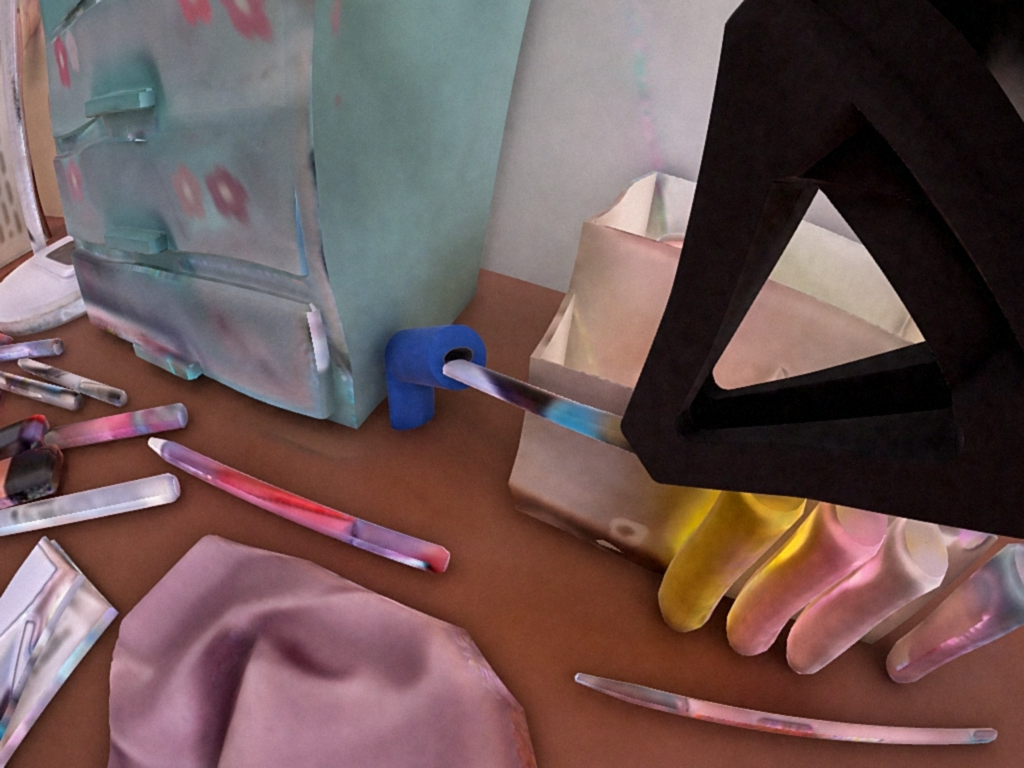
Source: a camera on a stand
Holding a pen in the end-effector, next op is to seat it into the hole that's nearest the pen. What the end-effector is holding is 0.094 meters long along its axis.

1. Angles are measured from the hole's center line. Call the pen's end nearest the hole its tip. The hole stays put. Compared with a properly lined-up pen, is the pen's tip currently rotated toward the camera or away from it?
The tip is rotated 11° toward the camera.

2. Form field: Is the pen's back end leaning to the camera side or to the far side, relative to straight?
The back end leans 11° to the far side.

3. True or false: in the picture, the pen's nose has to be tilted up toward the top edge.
False

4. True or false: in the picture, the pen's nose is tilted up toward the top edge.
True

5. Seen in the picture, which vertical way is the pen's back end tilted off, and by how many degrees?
Down, 10°

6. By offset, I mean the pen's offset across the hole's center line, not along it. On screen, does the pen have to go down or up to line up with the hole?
Up

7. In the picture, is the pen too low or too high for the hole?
It's too low in the picture.

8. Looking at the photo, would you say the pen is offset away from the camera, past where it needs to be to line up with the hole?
No
